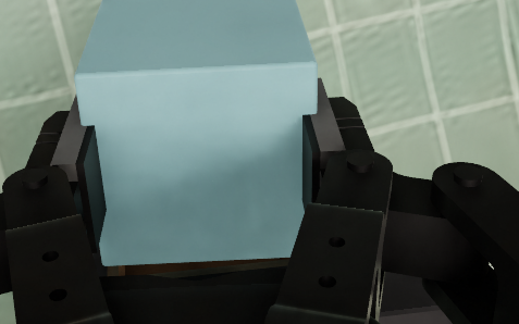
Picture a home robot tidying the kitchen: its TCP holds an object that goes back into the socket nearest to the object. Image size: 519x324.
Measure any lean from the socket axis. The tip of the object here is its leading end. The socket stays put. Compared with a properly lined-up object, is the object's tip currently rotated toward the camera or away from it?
The tip is rotated 5° away from the camera.
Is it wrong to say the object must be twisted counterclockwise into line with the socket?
No
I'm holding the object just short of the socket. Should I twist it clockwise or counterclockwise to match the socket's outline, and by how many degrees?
Counterclockwise, 7 degrees.
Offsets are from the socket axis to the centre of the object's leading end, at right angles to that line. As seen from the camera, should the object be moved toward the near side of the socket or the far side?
far
